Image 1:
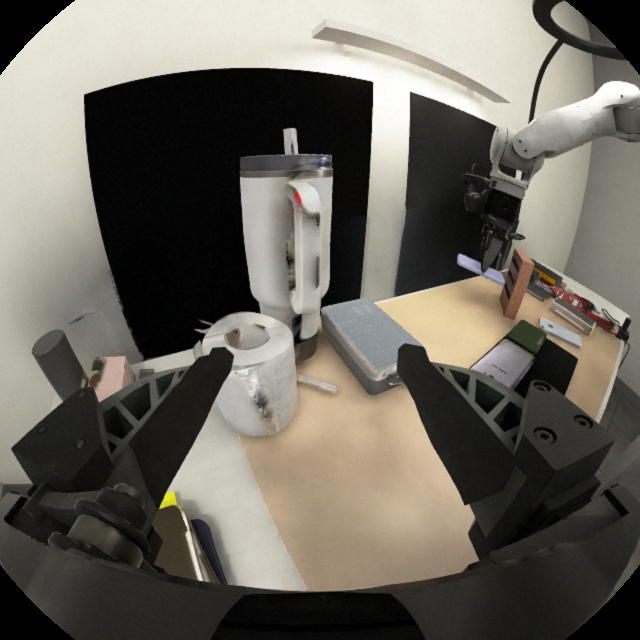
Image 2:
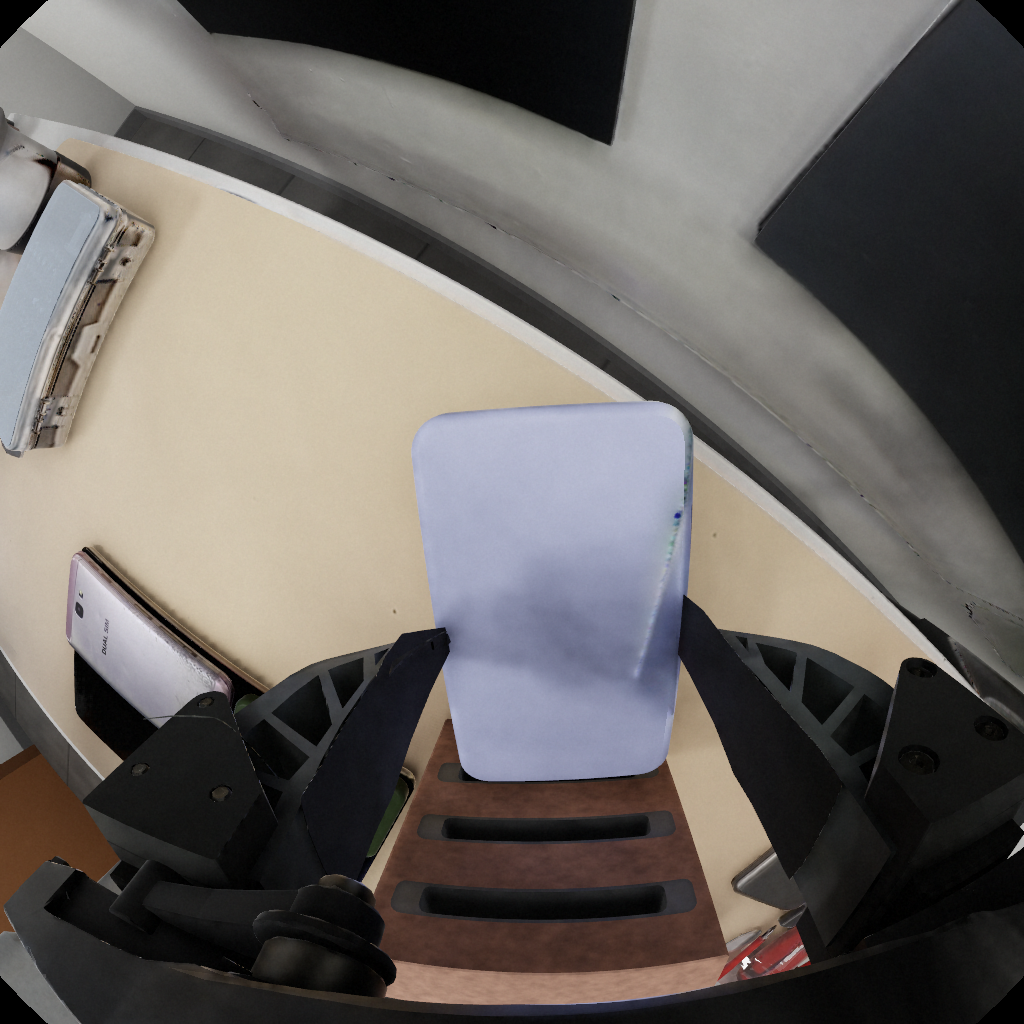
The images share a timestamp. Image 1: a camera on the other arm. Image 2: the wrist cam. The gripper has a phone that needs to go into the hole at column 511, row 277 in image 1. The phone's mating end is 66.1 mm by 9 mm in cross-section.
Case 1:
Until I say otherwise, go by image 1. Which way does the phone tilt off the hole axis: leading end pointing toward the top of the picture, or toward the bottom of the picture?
down

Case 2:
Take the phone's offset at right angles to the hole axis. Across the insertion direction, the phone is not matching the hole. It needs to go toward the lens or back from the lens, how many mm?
Toward the lens, 9.9 mm.

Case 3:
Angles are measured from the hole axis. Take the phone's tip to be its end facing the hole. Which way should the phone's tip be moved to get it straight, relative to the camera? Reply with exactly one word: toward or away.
toward

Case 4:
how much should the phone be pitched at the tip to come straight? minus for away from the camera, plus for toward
+3°
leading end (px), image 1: (503, 279)
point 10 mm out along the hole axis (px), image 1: (507, 276)
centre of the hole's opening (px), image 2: (545, 830)
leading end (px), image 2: (564, 773)
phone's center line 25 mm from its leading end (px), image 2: (563, 718)
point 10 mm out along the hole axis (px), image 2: (544, 809)
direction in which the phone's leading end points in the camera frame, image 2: [0.07, 0.96, 0.28]
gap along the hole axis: 14.9 mm
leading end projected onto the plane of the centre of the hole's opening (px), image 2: (564, 805)
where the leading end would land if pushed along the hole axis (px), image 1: (509, 281)

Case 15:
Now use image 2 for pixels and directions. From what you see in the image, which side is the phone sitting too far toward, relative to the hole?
The right

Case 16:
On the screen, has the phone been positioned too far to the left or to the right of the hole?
It has been positioned too far to the right.
